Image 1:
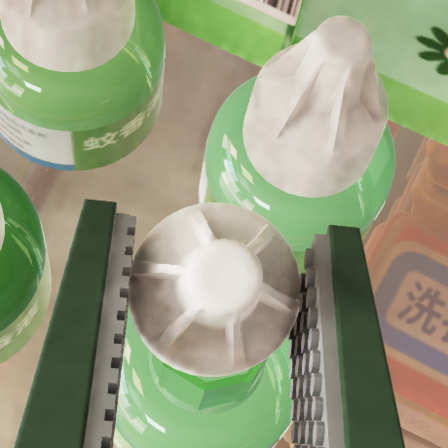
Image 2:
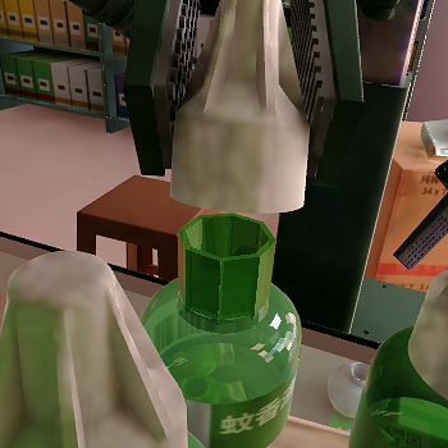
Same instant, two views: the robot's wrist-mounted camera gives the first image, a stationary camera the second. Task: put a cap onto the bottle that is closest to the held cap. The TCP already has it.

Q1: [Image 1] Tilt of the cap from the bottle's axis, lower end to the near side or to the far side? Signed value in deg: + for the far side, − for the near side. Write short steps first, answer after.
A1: Lower end at [211, 294]
30 mm back along its center line: [221, 281]
If it were straight, that would be at [227, 230]
The difference has a component of 48.9 px to the near side
At about 6.78 px/mm, that's 48.9 / 6.78 = 7.2 mm
Its tail end leans asin(7.2 / 30) = 14° that way, so its lower end points to the far side
=> 14

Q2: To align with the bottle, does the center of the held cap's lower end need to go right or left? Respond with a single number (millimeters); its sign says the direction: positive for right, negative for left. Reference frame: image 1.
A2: 2.2

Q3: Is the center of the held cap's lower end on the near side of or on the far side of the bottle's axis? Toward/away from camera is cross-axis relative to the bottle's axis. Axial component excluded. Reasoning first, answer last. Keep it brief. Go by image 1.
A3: Image 1: lower end at [211, 294], bottle at [215, 329]
Image 2: lower end at [237, 199], bottle at [227, 234]
Let g be the gap along the axis, d the offset away from image 1's camera, and s the offset to the right in image 1
s ≈ -2.2 mm
In image 1 it looks 5.4 mm out along the axis: 0.28 g + 0.96 d + 0.02 s = 5.4
In image 2 it looks 7.4 mm out along the axis: 0.87 g - 0.49 d + 0.09 s = 7.4
Solving: g = 10.2 mm, d = 2.7 mm
=> Far side
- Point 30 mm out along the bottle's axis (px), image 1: [231, 275]
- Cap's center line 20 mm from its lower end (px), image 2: [244, 97]
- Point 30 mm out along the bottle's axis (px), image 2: [234, 97]
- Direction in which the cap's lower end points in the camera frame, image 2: [-0.09, 0.96, 0.26]
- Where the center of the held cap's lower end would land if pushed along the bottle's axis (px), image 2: [234, 242]
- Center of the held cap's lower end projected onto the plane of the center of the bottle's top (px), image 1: [206, 311]

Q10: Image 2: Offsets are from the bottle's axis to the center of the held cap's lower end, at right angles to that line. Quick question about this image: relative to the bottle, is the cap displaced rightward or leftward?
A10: It's displaced rightward.

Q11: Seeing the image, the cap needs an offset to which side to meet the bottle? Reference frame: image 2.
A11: The left

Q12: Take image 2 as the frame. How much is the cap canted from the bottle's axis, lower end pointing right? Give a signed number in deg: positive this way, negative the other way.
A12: 0

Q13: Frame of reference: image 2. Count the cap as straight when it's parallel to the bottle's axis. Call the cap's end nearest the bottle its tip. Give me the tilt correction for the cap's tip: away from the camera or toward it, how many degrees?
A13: Away from the camera, 14°

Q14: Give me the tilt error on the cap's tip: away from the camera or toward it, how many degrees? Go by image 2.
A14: Toward the camera, 14°
